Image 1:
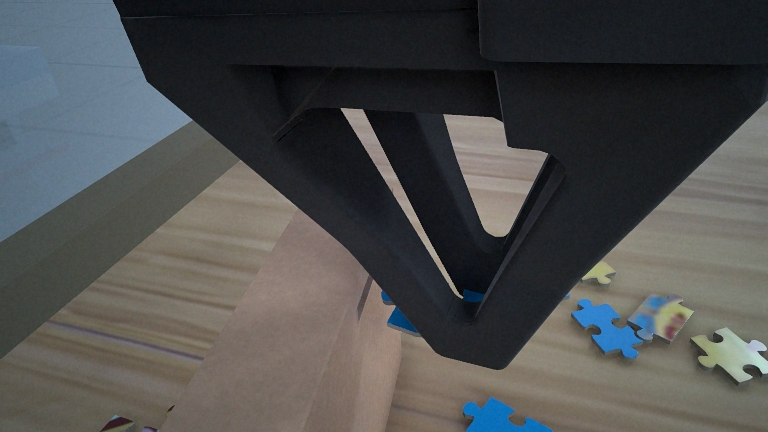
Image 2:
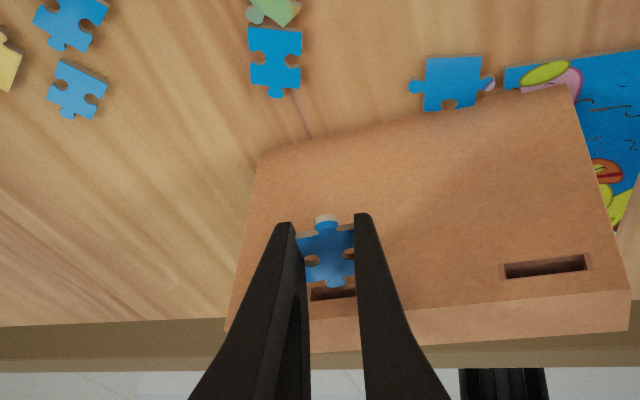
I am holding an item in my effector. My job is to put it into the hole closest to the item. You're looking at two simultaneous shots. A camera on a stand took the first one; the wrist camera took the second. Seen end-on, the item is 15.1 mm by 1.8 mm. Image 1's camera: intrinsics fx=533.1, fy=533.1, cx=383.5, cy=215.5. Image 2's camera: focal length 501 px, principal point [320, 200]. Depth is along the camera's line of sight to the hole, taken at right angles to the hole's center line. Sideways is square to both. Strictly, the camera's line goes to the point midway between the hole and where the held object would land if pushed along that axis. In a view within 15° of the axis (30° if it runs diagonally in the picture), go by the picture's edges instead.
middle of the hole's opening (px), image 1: [366, 289]
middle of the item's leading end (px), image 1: [383, 291]
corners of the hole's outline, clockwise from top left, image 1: [374, 259], [375, 272], [358, 321], [357, 308]
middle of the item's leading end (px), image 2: [335, 284]
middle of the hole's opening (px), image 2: [340, 291]
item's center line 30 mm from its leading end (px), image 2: [324, 217]
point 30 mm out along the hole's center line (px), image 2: [290, 232]
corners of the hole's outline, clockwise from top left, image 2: [311, 288], [371, 280], [370, 294], [310, 301]
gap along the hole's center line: 3.9 mm
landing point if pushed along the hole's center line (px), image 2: [341, 290]
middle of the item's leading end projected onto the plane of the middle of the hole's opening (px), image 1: [366, 290]

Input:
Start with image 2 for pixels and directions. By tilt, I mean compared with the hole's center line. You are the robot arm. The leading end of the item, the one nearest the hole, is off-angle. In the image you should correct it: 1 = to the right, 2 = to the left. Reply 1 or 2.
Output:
1

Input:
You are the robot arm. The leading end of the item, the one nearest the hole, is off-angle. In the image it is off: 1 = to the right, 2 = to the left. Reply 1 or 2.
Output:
2

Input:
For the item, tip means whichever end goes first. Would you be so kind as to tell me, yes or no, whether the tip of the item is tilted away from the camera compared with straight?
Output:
Yes

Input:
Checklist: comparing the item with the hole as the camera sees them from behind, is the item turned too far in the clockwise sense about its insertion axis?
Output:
No

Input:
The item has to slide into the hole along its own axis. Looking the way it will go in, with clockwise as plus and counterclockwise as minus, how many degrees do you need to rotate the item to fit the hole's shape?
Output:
+13°

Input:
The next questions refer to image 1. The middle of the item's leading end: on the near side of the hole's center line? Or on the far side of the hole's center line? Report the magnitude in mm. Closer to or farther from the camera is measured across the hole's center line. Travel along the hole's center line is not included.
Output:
near side, 0.2 mm

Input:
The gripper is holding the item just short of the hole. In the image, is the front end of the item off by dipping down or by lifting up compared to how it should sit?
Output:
up

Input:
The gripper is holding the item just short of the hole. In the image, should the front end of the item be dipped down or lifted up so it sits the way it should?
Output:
down

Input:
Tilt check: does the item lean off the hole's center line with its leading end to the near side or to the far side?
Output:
far side

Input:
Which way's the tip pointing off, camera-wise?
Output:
Away from the camera.
